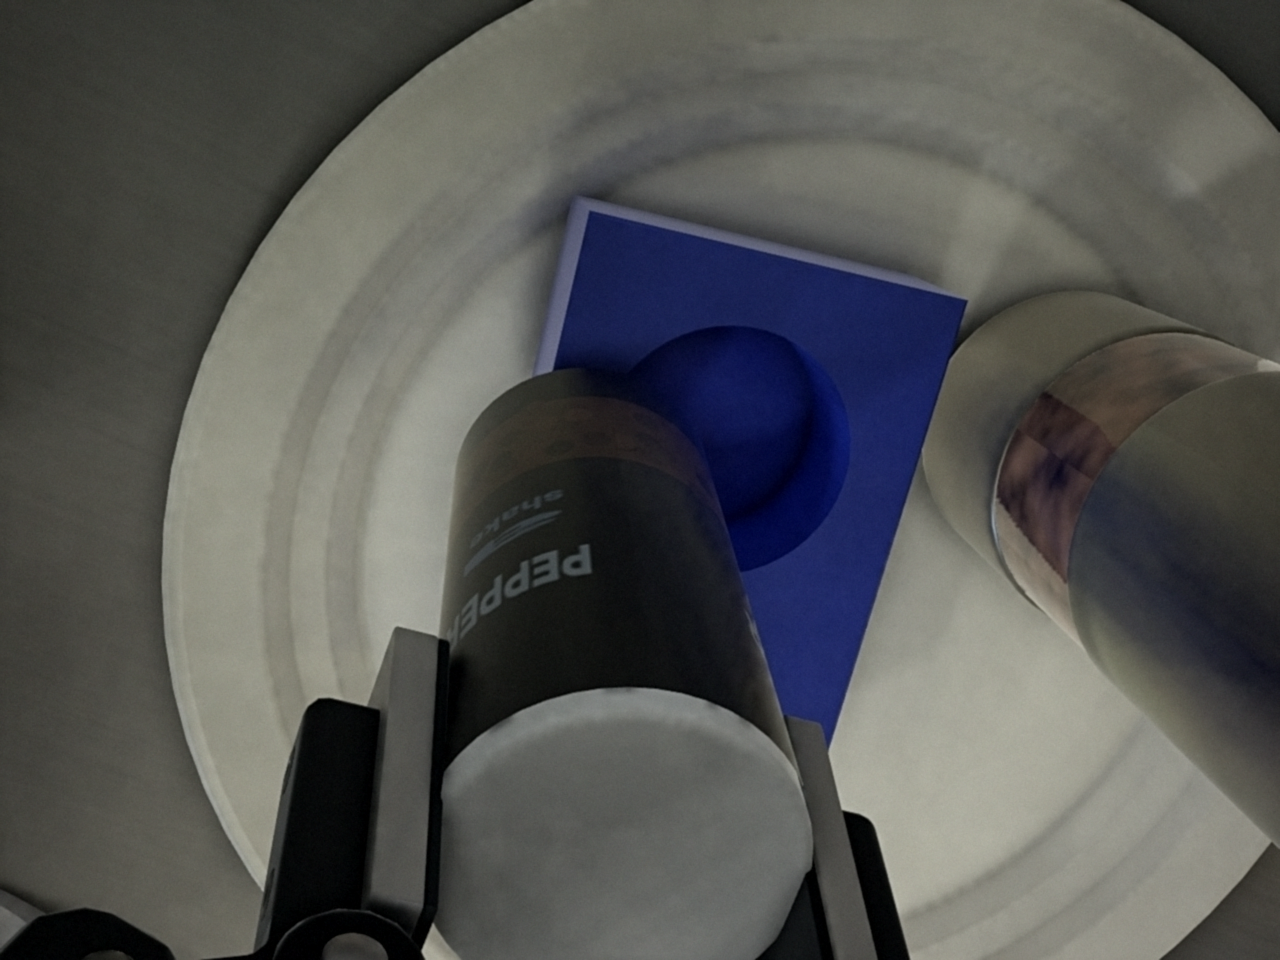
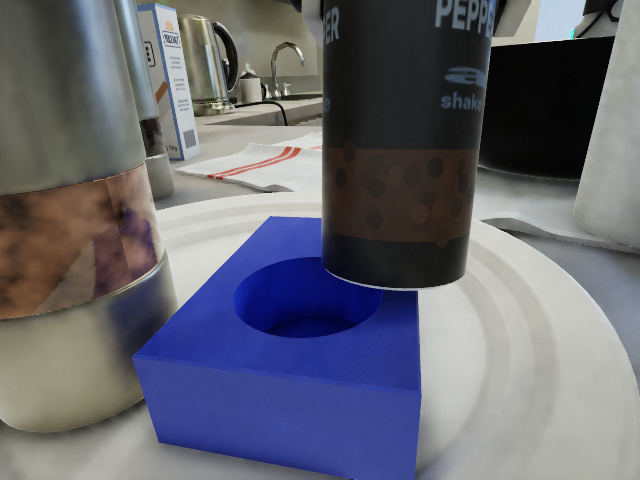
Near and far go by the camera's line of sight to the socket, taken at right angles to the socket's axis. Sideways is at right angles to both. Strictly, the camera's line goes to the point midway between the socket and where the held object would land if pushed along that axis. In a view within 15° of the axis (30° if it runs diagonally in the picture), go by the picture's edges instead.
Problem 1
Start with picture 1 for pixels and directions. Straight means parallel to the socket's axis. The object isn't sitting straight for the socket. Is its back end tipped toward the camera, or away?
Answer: Away
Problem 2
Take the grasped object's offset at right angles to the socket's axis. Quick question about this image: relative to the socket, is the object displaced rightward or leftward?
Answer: It's displaced leftward.
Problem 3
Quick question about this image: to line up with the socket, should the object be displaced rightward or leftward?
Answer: It should be displaced rightward.
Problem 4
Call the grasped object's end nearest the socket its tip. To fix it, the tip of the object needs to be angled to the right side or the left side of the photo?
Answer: It needs to be angled to the left side.
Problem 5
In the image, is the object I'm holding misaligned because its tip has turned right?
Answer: Yes
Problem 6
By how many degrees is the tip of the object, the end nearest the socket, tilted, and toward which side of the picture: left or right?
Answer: 7° to the right
